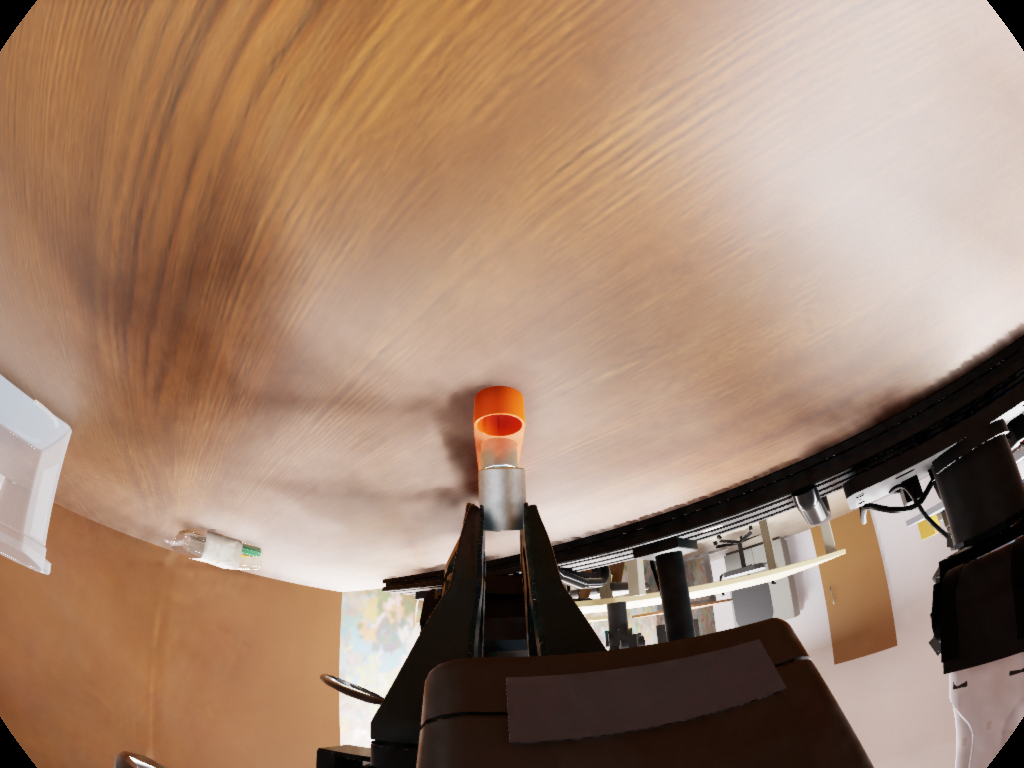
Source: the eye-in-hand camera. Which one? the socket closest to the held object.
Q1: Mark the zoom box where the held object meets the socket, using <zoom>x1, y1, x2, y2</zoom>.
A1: <zoom>410, 340, 610, 540</zoom>
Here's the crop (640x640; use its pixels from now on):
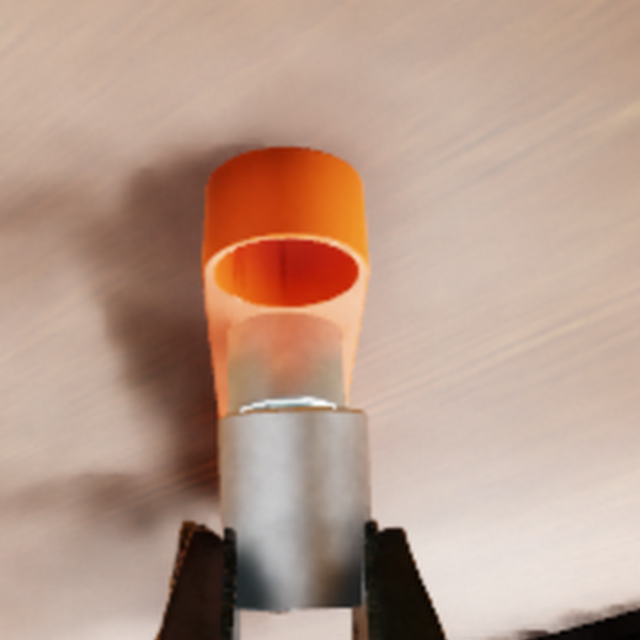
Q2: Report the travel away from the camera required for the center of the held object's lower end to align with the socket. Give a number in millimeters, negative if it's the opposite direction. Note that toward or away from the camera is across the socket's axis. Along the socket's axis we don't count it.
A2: -0.3
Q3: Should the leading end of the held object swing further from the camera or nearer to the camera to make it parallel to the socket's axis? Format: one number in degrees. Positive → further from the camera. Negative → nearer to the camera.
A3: +17
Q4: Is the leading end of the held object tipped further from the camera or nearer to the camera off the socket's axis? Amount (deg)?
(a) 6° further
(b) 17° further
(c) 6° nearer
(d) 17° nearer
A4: d
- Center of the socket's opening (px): (286, 274)
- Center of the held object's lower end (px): (293, 414)
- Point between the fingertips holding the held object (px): (298, 558)
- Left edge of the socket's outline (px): (213, 275)
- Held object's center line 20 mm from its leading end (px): (299, 602)
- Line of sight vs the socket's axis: 61°
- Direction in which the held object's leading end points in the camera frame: [-0.04, -0.95, 0.30]
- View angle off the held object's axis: 84°
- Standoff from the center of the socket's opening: 16.7 mm
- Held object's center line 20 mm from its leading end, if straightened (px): (297, 596)
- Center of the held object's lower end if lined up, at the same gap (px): (288, 413)
